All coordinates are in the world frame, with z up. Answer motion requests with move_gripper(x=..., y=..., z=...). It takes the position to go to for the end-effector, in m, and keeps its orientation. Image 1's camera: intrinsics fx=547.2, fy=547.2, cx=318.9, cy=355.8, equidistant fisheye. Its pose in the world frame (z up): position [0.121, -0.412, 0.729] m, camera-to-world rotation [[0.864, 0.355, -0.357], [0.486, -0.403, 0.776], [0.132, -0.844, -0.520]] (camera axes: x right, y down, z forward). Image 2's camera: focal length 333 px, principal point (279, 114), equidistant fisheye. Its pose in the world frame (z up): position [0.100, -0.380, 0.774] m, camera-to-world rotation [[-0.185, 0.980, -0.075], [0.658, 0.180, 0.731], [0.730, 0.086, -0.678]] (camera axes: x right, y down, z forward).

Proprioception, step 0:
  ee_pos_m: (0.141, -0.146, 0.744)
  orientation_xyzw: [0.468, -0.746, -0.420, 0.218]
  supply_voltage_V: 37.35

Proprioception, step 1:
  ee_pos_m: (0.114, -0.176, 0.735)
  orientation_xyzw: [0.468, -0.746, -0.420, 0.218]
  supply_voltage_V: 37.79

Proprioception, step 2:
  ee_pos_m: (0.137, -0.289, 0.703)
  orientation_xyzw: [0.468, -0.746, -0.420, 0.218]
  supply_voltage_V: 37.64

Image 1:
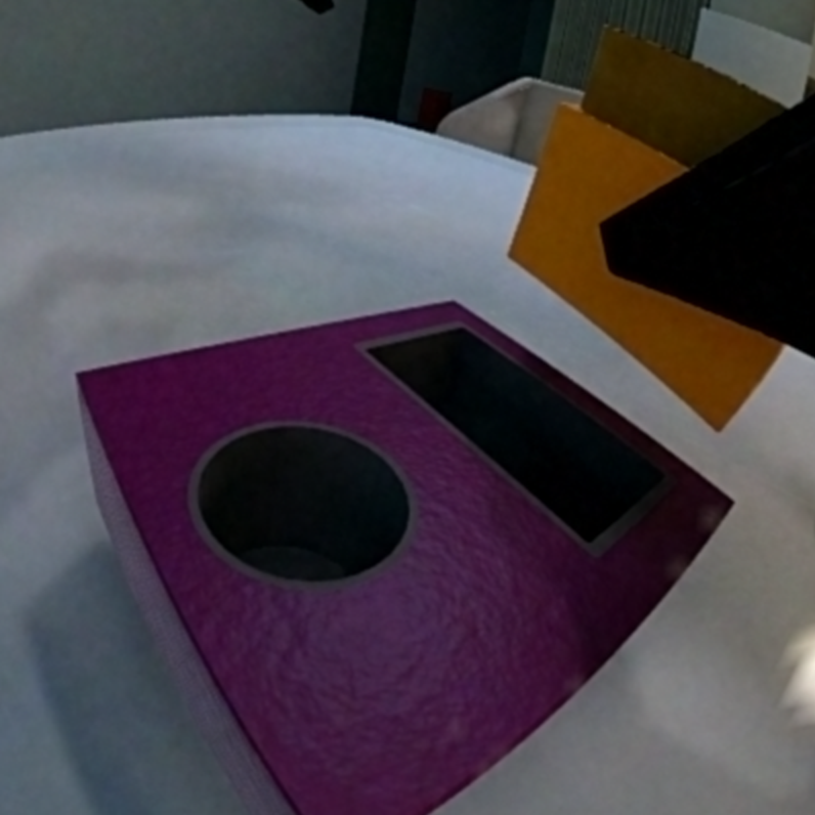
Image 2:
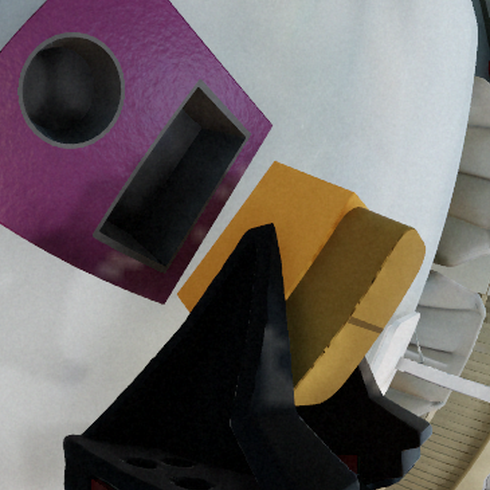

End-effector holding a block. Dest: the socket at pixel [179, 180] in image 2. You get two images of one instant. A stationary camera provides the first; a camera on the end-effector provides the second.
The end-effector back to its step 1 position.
move_gripper(x=0.114, y=-0.176, z=0.735)
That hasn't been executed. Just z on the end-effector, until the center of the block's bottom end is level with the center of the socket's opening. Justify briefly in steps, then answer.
Now at (0.137, -0.289, 0.703)
Move by (0.000, 0.000, -0.021)
x: 0.137 + 0.000 = 0.137
y: -0.289 + 0.000 = -0.289
z: 0.703 - 0.021 = 0.682
So: move_gripper(x=0.137, y=-0.289, z=0.682)
